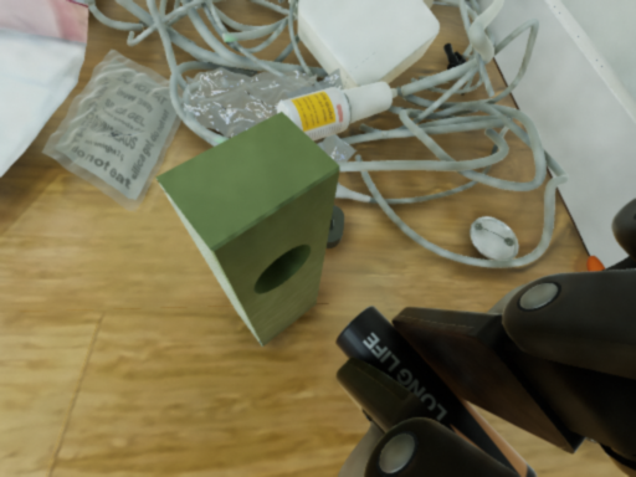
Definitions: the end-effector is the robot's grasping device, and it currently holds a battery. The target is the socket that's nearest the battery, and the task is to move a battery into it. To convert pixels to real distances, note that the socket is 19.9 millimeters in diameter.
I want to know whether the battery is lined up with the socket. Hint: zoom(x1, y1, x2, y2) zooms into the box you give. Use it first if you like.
zoom(180, 117, 540, 477)
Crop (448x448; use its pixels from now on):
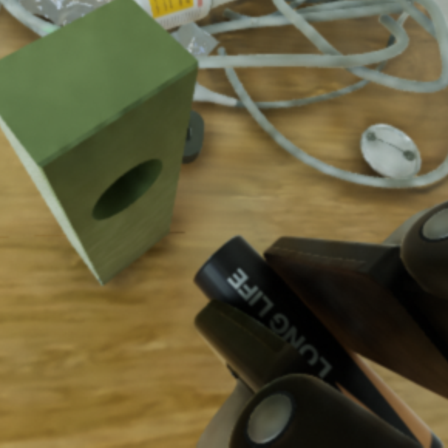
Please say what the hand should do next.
Swing the battery's rear end 2 degrees left and 3 degrees to the far side, pivoting on its leading end. Shift the battery 5 mm left. Then guide it straight in.
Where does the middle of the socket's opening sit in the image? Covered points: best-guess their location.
[128, 190]
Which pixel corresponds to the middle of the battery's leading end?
[215, 257]
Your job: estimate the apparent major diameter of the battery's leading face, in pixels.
67
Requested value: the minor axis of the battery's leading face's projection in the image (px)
9
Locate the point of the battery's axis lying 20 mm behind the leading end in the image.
[287, 333]
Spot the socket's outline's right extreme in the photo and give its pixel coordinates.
[162, 161]
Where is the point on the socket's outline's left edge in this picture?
[94, 219]
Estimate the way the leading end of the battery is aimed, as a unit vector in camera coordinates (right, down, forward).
[-0.66, -0.65, 0.37]
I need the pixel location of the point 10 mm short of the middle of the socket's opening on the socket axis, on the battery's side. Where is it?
[156, 223]
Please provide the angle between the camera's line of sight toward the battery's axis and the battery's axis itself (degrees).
83
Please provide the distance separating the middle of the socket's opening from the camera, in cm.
9.3 cm
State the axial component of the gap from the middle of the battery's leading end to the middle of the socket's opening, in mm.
23
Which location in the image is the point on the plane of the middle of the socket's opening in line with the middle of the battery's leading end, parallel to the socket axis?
[147, 178]
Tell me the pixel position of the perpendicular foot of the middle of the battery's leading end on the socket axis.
[197, 272]
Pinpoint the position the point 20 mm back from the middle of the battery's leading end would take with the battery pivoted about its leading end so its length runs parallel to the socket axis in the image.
[284, 336]
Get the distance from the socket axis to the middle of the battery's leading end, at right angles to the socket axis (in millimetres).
5
